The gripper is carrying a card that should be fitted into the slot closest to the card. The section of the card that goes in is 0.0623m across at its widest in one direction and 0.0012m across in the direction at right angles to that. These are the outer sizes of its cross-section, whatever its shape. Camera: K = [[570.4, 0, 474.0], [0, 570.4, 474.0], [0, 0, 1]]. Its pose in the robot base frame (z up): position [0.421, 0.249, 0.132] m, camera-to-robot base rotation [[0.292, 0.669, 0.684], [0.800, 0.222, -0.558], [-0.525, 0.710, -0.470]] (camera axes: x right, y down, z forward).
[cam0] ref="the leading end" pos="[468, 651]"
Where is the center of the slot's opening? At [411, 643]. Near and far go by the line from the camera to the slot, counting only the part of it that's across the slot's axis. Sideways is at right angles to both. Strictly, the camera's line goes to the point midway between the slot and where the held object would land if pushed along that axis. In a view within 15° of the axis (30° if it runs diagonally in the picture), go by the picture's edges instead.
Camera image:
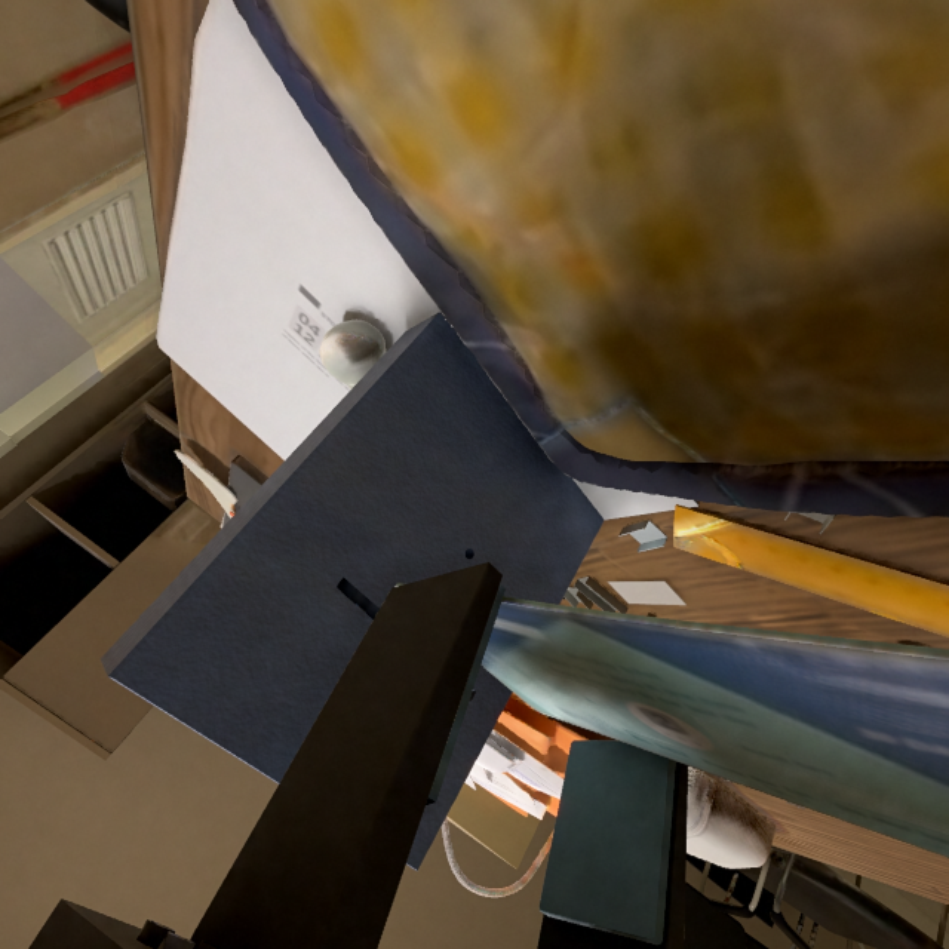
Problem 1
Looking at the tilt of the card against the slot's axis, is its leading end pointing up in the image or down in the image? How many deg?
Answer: 0°
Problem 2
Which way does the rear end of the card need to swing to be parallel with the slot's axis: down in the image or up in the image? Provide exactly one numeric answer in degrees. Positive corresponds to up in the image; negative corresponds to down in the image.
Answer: 0
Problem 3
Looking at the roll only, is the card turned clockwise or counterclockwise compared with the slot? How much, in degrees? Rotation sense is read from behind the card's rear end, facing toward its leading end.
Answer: counterclockwise, 1°
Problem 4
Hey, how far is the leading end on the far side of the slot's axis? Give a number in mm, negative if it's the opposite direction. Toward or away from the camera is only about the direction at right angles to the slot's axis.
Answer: -2.4
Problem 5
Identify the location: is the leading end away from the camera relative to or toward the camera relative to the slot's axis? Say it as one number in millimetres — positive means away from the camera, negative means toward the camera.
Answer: -2.4
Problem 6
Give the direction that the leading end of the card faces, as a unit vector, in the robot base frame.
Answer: [0.44, -0.90, -0.01]
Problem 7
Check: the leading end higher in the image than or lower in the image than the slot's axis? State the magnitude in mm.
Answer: higher, 2.2 mm
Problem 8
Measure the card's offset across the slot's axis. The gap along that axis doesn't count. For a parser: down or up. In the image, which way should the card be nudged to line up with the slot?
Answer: down
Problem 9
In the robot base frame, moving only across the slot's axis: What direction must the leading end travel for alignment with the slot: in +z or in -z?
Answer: +z
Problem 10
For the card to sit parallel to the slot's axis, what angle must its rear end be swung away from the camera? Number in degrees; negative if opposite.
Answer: 1
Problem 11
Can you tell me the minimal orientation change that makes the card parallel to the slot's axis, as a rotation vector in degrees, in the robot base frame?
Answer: [0, 0, -1]
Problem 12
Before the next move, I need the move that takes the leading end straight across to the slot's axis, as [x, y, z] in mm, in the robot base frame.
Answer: [2.7, 1.3, 1.2]
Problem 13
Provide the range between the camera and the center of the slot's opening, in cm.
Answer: 19.3 cm
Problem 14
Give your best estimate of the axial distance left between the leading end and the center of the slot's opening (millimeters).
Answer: 33.4 mm
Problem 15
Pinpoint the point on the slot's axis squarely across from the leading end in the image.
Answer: [472, 661]
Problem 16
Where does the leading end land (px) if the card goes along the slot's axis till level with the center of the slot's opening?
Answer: [406, 635]
